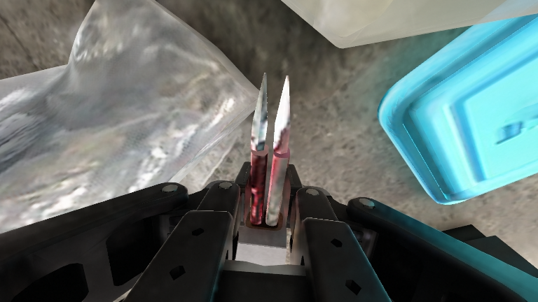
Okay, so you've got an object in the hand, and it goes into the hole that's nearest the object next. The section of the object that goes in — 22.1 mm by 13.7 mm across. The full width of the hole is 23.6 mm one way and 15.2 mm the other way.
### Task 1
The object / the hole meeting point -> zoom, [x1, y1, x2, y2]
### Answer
[200, 120, 330, 250]
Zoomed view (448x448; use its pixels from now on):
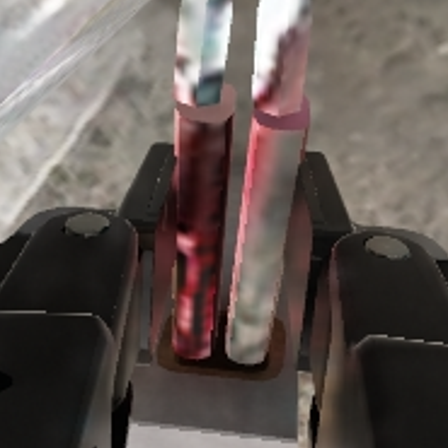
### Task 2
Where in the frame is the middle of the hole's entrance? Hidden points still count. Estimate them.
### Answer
[222, 341]
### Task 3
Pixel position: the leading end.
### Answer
[221, 335]
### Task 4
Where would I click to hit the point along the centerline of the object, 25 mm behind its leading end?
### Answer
[229, 259]
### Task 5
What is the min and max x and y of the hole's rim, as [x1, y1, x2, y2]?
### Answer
[169, 313, 274, 372]
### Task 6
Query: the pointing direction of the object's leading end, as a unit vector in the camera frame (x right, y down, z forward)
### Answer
[-0.08, 0.85, 0.53]
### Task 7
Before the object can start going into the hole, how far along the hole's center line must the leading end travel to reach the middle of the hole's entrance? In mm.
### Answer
1.9 mm
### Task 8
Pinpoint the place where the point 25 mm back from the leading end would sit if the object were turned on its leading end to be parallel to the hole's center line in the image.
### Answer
[222, 251]
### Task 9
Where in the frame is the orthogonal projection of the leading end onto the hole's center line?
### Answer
[222, 335]
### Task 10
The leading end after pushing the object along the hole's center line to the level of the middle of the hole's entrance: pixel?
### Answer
[221, 341]
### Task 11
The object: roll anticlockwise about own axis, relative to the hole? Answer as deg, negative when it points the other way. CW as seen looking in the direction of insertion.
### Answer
4
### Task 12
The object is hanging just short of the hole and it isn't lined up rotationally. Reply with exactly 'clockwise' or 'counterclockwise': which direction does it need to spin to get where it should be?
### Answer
clockwise
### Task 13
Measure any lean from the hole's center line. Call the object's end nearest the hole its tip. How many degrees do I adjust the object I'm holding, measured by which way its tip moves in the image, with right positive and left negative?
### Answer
3°
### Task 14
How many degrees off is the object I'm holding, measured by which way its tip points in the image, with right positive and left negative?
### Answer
-3°
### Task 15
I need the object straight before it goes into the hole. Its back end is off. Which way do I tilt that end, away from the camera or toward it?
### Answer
Away from the camera.
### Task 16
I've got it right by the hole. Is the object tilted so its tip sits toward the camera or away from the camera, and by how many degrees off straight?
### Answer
Tip away from the camera, 5°
